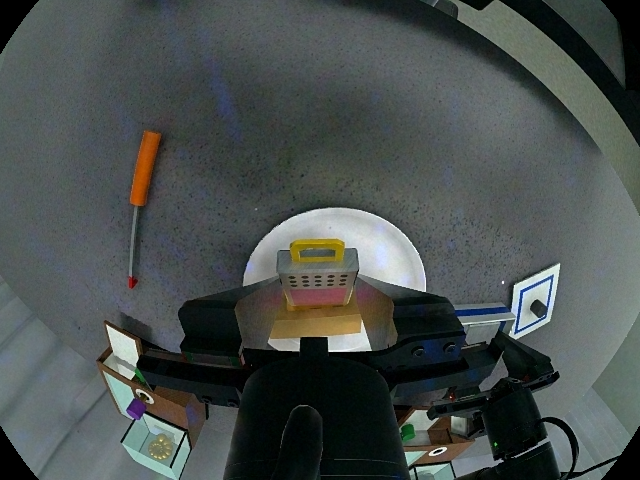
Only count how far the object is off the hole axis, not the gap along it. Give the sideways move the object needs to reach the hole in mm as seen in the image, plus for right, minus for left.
-2.9 mm
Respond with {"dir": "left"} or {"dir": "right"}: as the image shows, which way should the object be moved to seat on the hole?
{"dir": "left"}
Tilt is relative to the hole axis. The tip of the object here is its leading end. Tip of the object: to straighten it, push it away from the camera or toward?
Toward
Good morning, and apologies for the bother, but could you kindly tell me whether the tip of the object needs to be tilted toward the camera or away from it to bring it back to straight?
Toward
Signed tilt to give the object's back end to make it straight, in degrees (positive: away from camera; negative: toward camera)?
+8.6°
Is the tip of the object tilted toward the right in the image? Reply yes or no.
no
